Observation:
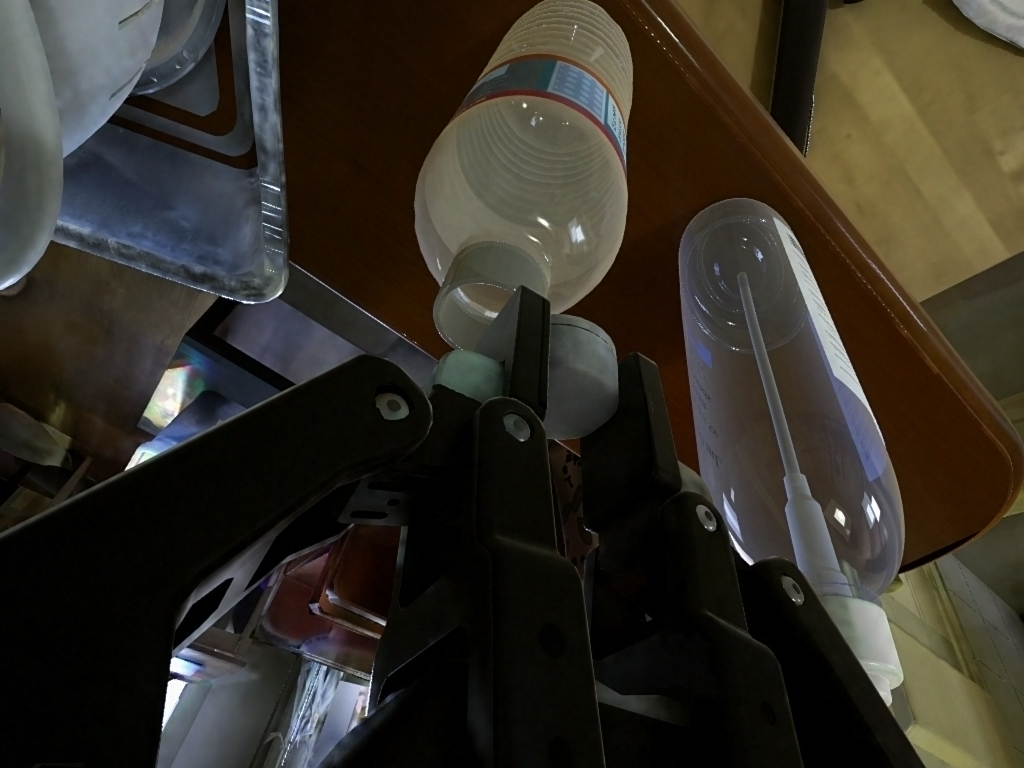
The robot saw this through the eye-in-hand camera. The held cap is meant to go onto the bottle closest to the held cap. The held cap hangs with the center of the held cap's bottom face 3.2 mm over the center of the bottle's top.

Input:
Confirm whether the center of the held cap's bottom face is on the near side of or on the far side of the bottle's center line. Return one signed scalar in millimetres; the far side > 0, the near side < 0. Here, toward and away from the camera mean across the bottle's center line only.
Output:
+2.2
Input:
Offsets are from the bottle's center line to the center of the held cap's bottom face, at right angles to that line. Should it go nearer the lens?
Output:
Yes
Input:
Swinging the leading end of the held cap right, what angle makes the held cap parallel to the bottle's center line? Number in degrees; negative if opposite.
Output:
+4
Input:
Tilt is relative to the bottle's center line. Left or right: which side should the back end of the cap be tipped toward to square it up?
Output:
Left
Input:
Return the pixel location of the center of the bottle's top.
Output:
[485, 323]
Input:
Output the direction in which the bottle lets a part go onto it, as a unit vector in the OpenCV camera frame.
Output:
[0.16, -0.71, 0.68]
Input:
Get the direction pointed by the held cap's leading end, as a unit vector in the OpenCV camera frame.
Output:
[0.09, -0.72, 0.69]
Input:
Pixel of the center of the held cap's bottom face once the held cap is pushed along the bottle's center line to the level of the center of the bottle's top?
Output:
[560, 348]
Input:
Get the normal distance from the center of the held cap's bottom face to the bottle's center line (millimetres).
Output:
18.8 mm
